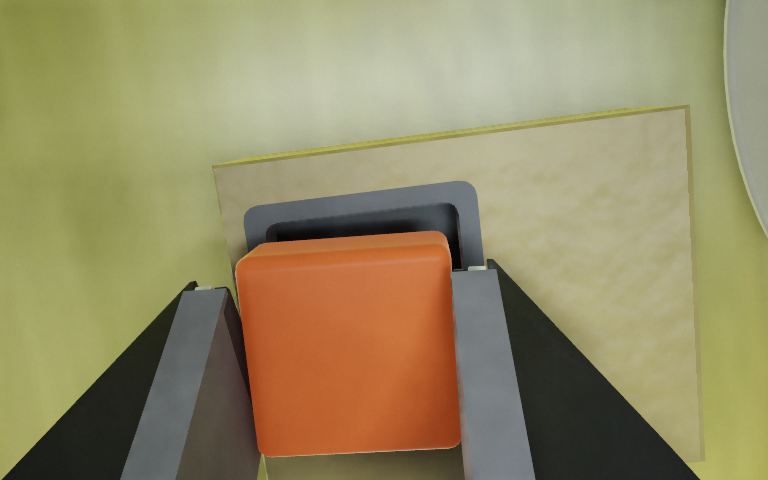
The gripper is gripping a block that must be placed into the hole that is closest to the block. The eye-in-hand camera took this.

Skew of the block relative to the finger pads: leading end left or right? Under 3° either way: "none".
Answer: none
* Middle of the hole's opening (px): [372, 306]

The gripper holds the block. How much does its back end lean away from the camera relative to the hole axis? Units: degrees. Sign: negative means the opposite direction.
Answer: 0
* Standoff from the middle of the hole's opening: 7.4 mm

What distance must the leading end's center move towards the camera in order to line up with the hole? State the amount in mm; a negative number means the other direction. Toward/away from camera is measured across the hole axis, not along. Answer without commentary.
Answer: +1.6

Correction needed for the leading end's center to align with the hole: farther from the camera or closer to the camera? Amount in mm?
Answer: 1.6 mm closer

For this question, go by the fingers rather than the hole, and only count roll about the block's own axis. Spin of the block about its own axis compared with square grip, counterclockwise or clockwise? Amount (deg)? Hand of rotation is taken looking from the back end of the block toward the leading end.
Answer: 0°
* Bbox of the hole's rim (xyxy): [263, 200, 477, 405]

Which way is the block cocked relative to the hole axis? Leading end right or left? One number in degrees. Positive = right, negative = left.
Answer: +1

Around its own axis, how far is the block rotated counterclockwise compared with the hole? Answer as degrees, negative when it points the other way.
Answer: -3

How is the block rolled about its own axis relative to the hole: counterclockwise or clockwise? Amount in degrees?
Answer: 3° clockwise
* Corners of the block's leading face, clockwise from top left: [256, 242], [445, 228], [457, 408], [277, 418]
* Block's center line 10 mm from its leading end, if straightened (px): [353, 347]
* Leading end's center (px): [358, 326]
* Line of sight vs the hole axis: 17°
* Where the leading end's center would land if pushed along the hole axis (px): [361, 313]
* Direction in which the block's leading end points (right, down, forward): [0.05, -0.18, 0.98]
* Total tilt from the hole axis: 1°
